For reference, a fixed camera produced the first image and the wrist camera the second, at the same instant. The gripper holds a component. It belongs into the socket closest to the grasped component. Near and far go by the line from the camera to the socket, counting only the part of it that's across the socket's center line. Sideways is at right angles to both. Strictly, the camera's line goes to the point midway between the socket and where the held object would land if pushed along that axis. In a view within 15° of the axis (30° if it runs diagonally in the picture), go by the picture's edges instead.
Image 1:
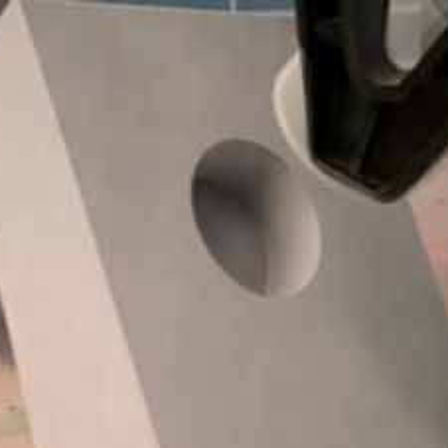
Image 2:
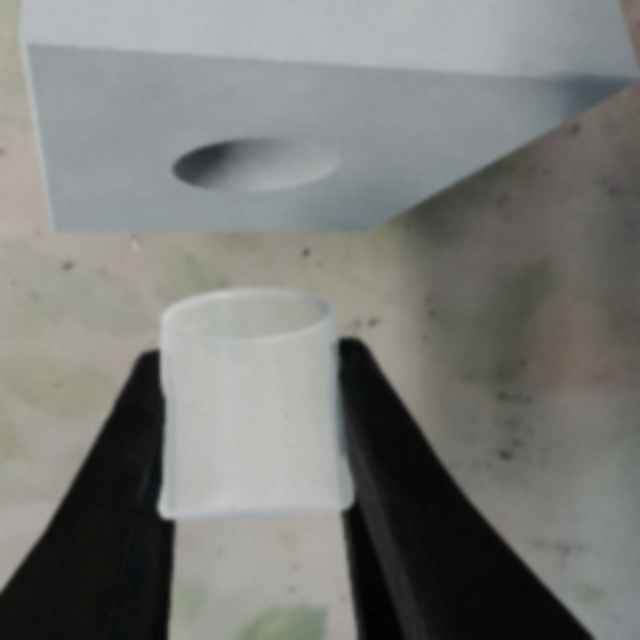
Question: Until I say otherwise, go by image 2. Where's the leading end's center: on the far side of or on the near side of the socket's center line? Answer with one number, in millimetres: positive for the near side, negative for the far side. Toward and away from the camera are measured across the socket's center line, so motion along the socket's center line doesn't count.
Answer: 4
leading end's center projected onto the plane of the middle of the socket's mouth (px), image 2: (239,161)
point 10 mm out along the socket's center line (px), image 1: (300,191)
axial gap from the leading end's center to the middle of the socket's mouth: 24 mm
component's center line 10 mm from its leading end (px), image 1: (396,82)
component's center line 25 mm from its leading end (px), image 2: (256,510)
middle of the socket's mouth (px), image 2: (257,167)
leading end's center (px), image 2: (247,315)
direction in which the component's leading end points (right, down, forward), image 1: [-0.39, 0.39, 0.83]
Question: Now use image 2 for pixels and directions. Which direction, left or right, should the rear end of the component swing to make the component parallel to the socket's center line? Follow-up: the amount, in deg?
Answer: 0°
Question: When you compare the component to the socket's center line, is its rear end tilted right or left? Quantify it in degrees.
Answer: 0°
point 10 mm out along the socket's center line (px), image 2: (260,225)
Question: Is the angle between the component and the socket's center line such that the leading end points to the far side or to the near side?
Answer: far side
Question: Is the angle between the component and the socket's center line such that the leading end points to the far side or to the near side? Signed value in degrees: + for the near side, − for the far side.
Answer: -12
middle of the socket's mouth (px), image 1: (259,217)
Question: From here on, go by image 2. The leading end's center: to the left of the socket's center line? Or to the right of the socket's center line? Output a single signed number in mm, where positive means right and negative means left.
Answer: -3
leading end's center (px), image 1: (348,131)
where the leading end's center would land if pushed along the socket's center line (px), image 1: (238,203)
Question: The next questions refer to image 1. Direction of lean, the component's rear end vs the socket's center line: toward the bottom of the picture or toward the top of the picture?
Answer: up
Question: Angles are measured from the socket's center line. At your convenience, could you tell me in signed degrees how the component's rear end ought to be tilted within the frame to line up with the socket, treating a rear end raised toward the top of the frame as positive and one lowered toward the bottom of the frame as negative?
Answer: -12°
